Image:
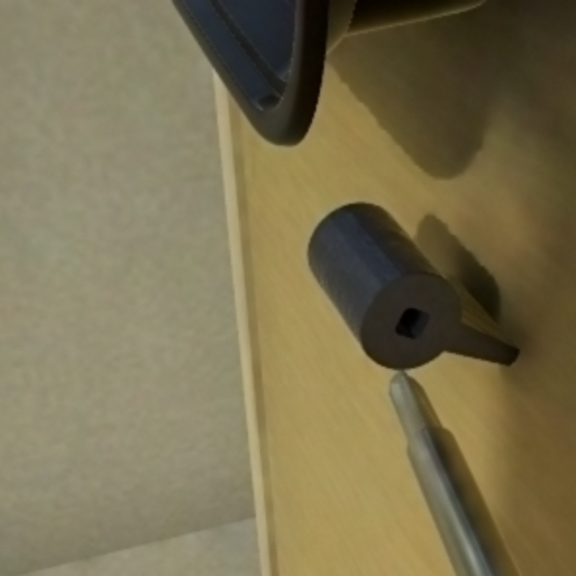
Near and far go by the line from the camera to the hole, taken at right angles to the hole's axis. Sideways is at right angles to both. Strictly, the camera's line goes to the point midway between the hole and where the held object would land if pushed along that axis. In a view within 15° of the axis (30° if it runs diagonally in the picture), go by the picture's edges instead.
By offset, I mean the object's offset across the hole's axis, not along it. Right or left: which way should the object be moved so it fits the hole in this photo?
right

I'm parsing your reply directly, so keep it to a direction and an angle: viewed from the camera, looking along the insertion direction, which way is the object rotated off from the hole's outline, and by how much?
clockwise 14°

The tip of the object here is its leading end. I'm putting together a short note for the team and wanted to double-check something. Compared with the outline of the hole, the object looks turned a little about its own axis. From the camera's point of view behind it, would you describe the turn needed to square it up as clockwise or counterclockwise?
Counterclockwise

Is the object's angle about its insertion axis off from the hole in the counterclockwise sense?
No.

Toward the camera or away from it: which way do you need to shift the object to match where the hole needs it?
Away

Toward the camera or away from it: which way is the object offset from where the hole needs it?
Toward

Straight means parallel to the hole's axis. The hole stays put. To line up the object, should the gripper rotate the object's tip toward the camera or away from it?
Rotate the tip 6° toward the camera.

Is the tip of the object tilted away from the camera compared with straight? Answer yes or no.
yes

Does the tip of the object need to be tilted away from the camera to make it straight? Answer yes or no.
no

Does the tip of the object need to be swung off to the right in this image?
No.
